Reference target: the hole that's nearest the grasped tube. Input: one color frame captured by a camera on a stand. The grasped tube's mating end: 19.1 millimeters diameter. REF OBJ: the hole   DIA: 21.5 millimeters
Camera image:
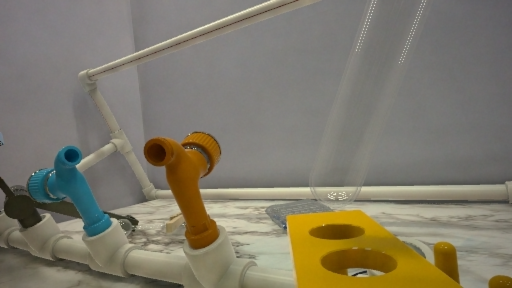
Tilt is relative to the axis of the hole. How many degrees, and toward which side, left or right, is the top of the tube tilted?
23 degrees, right

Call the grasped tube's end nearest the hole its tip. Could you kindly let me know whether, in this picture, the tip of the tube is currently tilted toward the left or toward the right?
The tip is tilted toward the left.

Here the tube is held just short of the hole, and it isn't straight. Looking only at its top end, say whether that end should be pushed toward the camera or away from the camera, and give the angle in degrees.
Away from the camera, 12°

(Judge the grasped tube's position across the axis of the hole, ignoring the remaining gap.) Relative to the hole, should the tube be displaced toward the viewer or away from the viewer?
Away from the viewer

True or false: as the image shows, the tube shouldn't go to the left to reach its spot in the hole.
True
